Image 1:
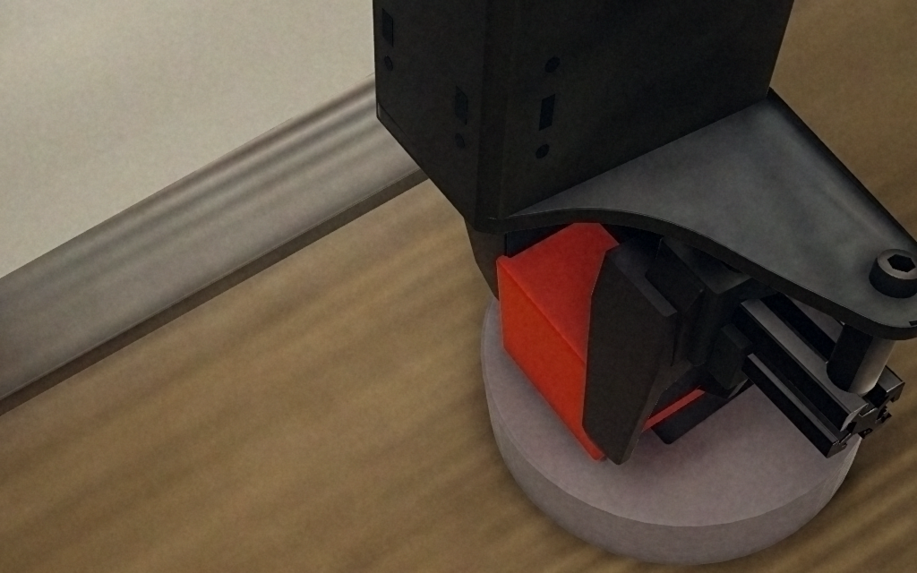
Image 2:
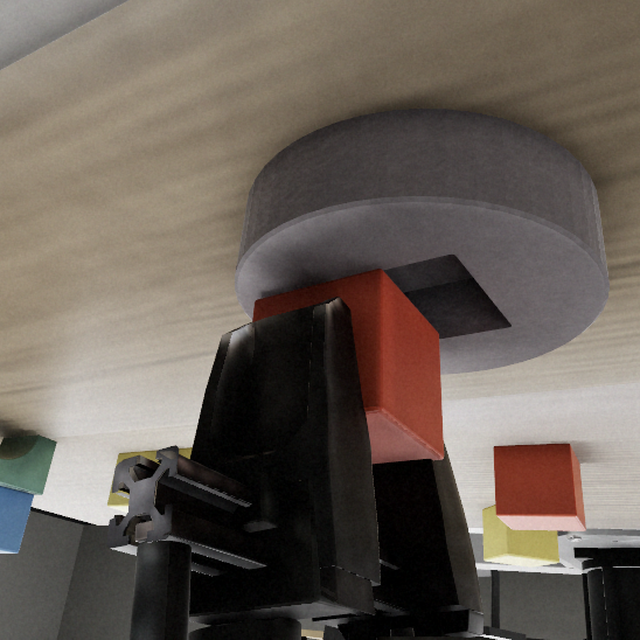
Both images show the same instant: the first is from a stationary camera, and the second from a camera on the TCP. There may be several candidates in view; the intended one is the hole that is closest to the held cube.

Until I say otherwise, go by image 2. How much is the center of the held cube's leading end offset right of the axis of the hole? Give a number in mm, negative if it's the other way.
-13

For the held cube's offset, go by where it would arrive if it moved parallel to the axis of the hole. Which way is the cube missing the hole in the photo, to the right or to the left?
It's missing it to the left.

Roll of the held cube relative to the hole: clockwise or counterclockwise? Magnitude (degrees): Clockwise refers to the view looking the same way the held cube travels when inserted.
clockwise, 2°

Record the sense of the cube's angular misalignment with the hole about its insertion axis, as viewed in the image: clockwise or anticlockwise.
clockwise

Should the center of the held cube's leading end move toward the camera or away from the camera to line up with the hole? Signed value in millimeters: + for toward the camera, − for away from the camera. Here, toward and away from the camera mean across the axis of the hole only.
4

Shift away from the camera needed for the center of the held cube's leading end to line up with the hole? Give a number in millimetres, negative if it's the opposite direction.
-4

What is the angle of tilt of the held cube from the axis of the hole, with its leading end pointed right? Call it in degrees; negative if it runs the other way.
-2

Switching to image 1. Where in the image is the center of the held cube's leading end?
x=611, y=364

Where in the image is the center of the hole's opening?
x=676, y=339

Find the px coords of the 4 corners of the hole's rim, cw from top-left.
x=558, y=327, x=683, y=243, x=798, y=352, x=667, y=446

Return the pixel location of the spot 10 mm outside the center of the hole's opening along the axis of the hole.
x=678, y=310

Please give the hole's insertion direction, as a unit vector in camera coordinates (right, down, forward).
[0.10, 0.55, 0.83]

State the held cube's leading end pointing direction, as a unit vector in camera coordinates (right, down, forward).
[0.07, 0.58, 0.81]

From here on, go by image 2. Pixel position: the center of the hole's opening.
x=411, y=308

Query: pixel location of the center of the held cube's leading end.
x=348, y=316

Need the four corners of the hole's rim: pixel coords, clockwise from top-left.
x=306, y=288, x=454, y=253, x=512, y=326, x=380, y=349

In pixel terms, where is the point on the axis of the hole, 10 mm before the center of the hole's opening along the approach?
x=410, y=353

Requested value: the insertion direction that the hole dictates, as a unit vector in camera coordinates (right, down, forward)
[0.11, -0.88, 0.46]

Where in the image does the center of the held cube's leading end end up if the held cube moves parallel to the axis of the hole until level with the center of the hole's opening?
x=349, y=313

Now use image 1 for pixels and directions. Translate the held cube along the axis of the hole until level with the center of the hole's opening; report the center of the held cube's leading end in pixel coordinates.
x=611, y=365

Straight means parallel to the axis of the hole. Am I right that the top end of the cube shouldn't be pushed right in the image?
Yes

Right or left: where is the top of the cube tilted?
right
